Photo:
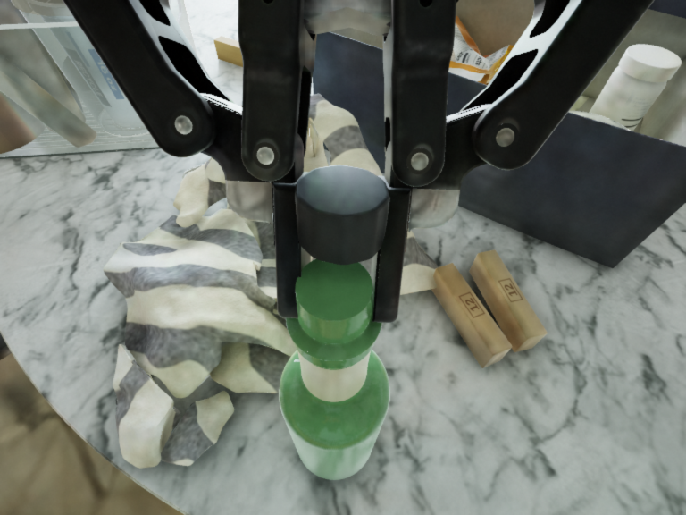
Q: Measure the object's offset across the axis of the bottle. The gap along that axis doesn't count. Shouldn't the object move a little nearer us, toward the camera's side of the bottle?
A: Yes

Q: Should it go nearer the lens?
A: Yes

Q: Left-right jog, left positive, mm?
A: 2 mm

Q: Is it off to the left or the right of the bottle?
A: right

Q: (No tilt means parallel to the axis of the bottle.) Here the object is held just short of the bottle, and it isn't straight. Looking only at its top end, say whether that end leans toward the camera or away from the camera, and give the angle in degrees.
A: Away from the camera, 10°
